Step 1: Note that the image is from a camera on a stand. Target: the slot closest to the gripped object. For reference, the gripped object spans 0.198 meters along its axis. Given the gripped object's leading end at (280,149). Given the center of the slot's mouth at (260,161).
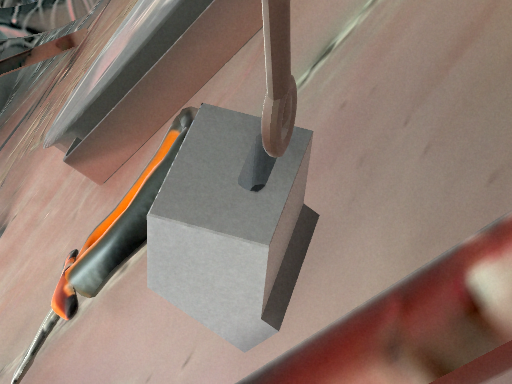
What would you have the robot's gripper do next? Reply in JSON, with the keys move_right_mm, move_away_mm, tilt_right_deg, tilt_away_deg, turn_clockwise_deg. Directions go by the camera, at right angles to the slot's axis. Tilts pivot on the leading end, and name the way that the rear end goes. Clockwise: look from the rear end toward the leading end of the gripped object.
{"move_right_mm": -6.6, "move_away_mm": 3.1, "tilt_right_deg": 6, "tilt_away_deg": -3, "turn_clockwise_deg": 0}
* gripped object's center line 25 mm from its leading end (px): (278,92)
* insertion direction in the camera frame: [-0.06, 0.67, 0.74]
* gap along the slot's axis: 10.0 mm
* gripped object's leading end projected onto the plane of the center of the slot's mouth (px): (278,169)
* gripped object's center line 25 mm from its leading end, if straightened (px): (286,95)
